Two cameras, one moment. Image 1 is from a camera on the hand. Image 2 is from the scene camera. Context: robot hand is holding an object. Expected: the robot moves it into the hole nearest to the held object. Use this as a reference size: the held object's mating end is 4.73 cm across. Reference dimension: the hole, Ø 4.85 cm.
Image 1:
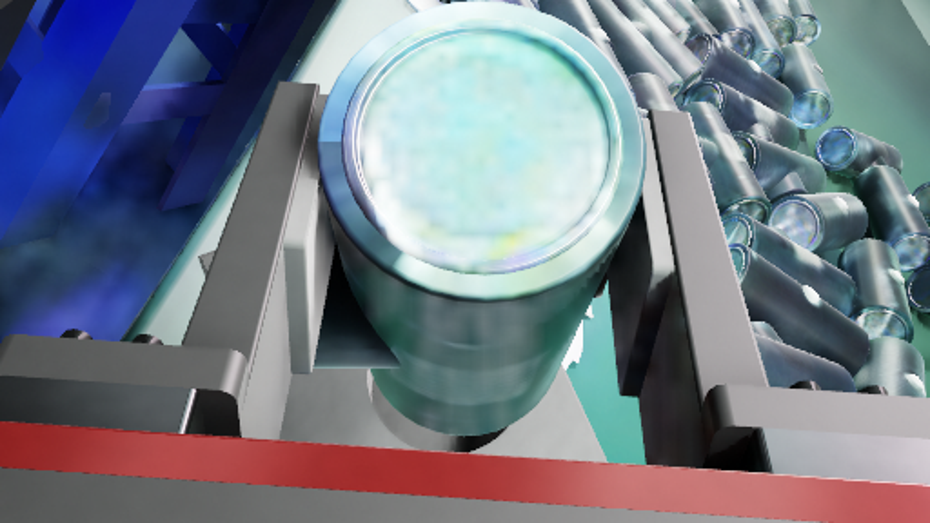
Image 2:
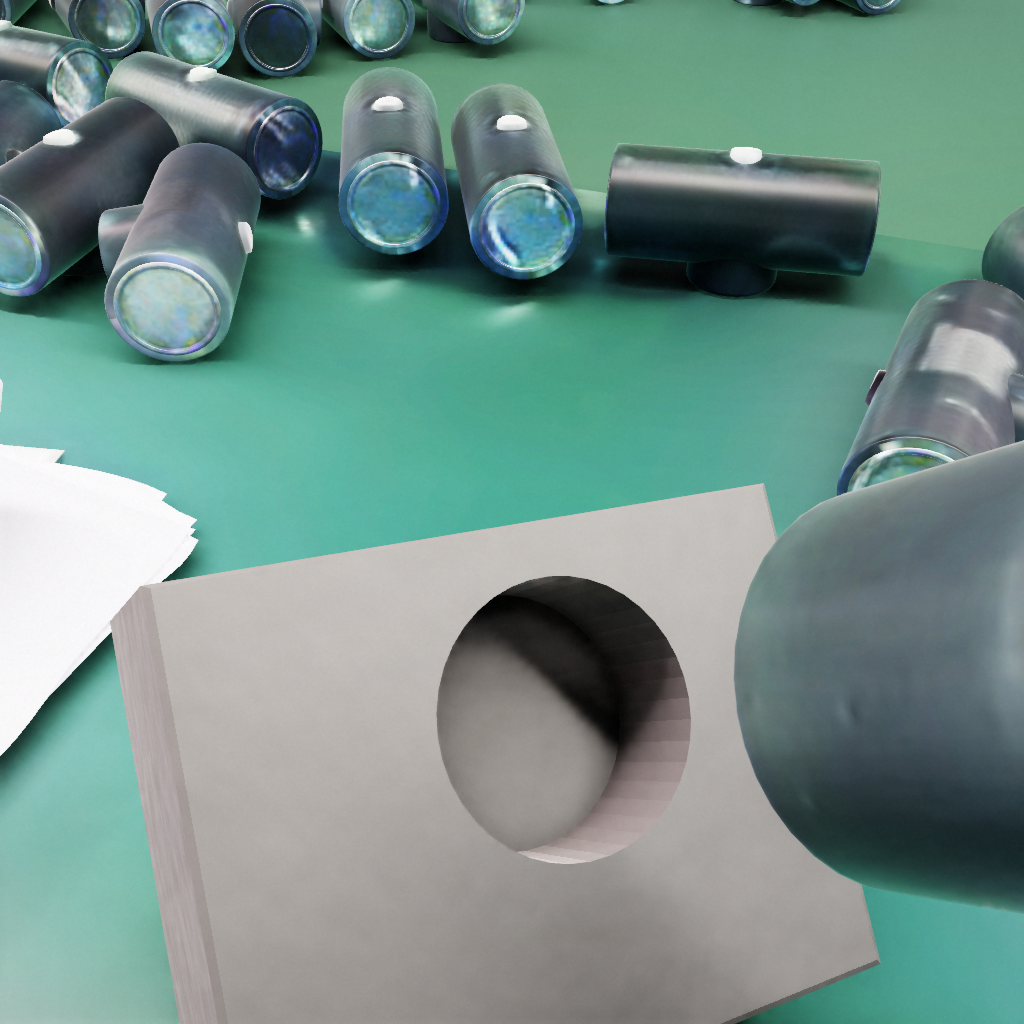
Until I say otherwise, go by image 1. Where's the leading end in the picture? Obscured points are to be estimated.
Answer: [463, 339]
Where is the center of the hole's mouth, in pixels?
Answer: [447, 375]
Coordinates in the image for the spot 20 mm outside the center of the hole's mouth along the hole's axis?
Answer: [448, 359]
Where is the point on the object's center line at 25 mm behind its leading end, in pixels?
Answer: [466, 309]
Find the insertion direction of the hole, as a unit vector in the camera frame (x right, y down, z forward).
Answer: [-0.04, 0.33, 0.94]
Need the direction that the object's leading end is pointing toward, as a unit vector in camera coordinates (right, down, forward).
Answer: [-0.03, 0.33, 0.94]
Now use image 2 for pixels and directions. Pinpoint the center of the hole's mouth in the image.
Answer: [569, 716]
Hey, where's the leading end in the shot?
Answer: [891, 685]
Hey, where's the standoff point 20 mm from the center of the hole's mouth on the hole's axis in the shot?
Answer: [627, 711]
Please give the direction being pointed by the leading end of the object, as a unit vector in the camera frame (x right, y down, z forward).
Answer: [-0.40, 0.18, 0.90]
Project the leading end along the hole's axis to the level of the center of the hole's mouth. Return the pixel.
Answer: [610, 709]
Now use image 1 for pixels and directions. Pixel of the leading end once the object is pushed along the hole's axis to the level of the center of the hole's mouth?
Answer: [455, 399]
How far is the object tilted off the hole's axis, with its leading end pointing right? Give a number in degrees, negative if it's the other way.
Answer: +1
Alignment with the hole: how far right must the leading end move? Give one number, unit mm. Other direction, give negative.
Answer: -2.5
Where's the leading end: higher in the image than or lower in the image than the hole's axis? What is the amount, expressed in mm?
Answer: 7.5 mm lower
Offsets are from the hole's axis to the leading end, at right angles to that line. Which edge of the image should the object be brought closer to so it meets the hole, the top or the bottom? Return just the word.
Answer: top
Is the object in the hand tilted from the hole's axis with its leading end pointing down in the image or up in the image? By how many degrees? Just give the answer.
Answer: 0°
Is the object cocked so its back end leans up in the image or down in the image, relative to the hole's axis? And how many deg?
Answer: 0°
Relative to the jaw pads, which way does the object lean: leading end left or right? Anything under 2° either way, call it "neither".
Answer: neither
